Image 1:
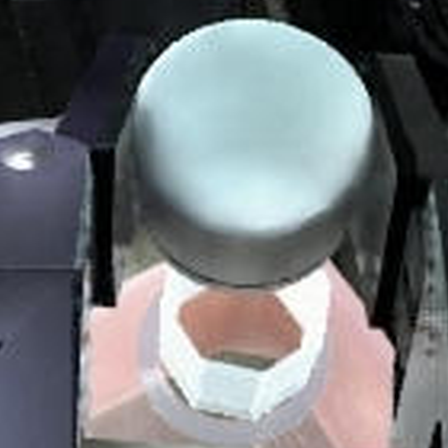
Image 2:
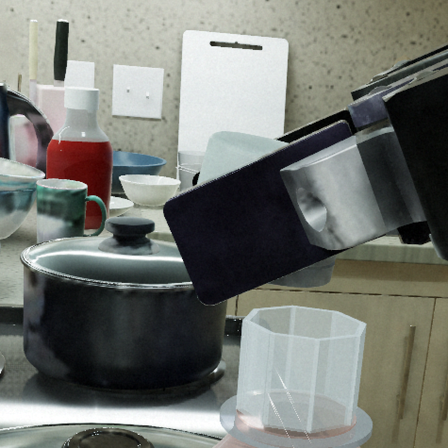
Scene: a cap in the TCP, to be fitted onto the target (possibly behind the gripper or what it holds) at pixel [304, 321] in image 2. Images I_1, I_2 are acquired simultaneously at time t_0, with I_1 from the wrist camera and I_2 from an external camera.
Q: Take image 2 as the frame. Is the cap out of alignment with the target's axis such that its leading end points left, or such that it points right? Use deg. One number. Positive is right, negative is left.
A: -10

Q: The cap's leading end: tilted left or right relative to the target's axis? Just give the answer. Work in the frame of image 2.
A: left

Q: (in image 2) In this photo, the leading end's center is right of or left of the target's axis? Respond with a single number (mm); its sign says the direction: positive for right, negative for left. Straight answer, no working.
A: -11.3

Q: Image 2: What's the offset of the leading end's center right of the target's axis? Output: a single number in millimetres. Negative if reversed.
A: -11.3

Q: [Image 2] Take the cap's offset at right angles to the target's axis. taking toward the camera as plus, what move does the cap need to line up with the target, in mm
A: -1.1 mm

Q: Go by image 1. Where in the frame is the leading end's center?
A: (245, 189)

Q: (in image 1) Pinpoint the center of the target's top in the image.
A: (247, 294)

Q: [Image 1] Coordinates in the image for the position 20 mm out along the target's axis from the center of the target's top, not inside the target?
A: (259, 232)

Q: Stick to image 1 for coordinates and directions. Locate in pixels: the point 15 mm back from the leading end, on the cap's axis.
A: (251, 148)

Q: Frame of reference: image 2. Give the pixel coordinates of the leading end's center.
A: (255, 262)

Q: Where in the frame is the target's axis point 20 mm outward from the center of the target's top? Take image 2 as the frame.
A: (314, 227)

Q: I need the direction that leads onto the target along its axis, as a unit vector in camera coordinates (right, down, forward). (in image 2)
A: [-0.09, 0.95, 0.31]

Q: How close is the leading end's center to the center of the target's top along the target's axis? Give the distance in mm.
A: 11.9 mm

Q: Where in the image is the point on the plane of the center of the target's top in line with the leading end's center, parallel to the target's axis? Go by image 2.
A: (251, 317)

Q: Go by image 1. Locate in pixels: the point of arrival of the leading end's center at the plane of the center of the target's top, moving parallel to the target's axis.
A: (240, 227)
